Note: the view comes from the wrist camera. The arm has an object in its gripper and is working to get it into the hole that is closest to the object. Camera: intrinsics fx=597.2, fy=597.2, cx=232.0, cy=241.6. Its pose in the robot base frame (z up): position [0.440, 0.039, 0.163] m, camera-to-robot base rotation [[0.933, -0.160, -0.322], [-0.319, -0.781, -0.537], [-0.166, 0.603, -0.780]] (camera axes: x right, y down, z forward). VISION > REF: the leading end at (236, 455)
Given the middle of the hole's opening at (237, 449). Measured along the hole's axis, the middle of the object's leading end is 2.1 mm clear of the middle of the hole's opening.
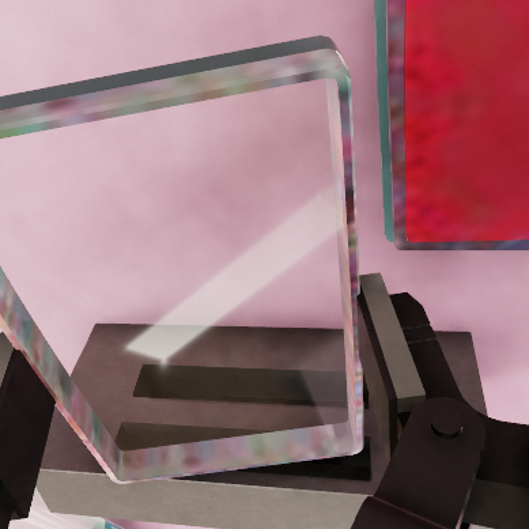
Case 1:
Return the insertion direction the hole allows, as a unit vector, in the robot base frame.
[-0.19, -0.98, 0.00]

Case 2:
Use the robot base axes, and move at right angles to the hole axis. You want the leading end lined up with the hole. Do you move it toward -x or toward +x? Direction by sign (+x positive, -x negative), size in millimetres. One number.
-0.5

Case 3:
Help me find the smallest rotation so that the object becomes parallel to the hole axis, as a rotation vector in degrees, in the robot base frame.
[-7, 1, 1]

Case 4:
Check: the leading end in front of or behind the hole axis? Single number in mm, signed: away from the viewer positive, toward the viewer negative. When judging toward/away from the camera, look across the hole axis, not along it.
-3.5

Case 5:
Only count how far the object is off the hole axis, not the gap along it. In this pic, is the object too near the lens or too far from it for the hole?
Too near

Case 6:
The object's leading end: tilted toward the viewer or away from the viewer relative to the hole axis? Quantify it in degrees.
7 deg away

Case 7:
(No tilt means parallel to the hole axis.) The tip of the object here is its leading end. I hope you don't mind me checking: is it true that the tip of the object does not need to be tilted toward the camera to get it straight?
No

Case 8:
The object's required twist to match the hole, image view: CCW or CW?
CW

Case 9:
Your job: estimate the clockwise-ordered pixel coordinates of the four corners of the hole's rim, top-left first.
(121, 421), (370, 436), (371, 481), (107, 461)

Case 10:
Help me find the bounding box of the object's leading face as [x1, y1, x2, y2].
[114, 425, 361, 486]

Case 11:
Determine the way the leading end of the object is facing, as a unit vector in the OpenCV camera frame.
[0.13, 0.71, 0.69]

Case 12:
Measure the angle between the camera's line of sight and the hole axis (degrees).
35

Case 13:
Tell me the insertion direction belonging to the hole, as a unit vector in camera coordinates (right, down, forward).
[0.13, 0.80, 0.59]

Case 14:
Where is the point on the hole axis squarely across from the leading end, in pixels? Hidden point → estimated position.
(236, 445)

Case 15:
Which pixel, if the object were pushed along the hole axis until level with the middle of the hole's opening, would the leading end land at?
(236, 459)
